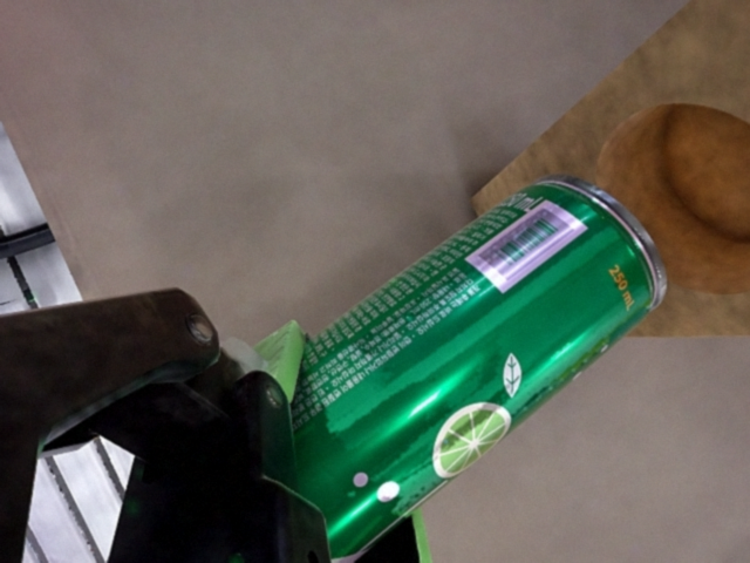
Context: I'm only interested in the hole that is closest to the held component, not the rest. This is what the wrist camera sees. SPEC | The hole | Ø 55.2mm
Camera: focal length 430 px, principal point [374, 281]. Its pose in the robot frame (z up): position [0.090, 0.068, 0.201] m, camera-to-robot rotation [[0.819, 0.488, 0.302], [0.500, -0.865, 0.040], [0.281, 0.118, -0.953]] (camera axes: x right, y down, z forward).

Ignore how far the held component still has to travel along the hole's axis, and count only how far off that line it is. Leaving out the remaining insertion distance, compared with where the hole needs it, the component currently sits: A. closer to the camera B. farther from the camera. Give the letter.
B
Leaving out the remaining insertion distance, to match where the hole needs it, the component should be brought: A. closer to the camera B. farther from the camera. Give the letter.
A
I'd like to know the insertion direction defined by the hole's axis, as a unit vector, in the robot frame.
[0.52, 0.85, 0.00]
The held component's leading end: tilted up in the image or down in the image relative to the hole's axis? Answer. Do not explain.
up
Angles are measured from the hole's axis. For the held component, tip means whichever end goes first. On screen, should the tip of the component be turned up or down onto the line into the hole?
down
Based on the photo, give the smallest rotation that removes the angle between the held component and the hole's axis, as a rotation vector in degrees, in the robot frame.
[-2, 1, -7]
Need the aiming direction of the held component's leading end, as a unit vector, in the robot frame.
[0.41, 0.91, 0.03]
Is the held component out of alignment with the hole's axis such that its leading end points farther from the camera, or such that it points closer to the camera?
closer
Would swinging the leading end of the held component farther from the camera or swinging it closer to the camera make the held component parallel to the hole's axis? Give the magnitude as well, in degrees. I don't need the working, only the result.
farther, 5°
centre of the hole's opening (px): [680, 205]
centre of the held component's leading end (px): [587, 245]
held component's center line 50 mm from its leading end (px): [459, 344]
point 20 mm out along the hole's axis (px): [625, 240]
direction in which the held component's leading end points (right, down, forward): [0.80, -0.58, 0.13]
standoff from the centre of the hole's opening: 17.0 mm
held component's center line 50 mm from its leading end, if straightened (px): [452, 328]
